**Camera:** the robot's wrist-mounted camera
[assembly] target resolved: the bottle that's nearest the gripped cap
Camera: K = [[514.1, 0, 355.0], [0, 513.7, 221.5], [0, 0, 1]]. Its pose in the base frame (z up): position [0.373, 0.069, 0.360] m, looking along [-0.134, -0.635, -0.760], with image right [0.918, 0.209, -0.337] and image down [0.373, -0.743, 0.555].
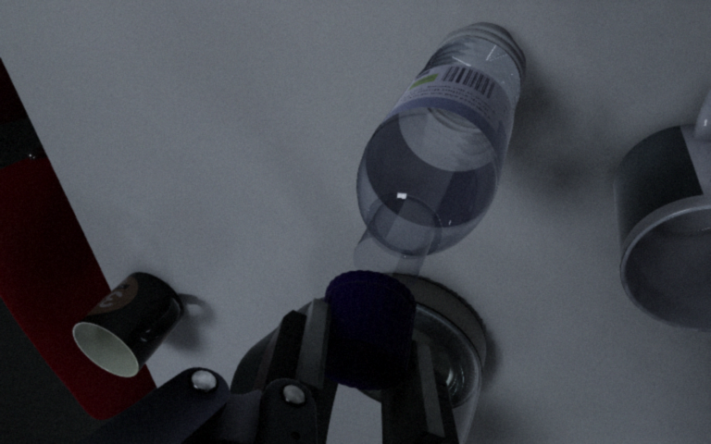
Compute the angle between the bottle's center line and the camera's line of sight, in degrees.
38.6 degrees
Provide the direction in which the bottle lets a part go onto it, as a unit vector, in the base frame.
[0.00, 0.00, -1.00]
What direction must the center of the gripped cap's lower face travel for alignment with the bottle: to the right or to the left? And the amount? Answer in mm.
left, 0.5 mm
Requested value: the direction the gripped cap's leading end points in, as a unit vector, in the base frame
[-0.17, 0.12, -0.98]
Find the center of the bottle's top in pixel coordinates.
(402, 228)
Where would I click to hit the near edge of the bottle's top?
(416, 198)
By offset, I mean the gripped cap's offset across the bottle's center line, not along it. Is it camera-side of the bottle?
Yes.
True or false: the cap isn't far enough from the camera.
True
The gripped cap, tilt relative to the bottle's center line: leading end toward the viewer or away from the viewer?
toward
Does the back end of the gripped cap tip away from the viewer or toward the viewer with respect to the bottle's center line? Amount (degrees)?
away, 6.4 degrees
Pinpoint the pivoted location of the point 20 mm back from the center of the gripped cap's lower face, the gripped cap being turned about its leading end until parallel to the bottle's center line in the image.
(350, 343)
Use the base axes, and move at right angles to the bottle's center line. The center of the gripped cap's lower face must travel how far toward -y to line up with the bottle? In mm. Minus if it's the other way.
2.2
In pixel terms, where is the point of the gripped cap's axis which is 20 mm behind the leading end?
(359, 351)
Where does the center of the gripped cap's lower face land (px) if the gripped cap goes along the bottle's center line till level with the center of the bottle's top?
(405, 224)
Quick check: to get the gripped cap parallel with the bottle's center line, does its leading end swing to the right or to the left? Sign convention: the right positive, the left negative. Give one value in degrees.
10.3
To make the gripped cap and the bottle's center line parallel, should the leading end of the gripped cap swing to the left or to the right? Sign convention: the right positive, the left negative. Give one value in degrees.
10.3
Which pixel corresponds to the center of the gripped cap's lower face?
(371, 298)
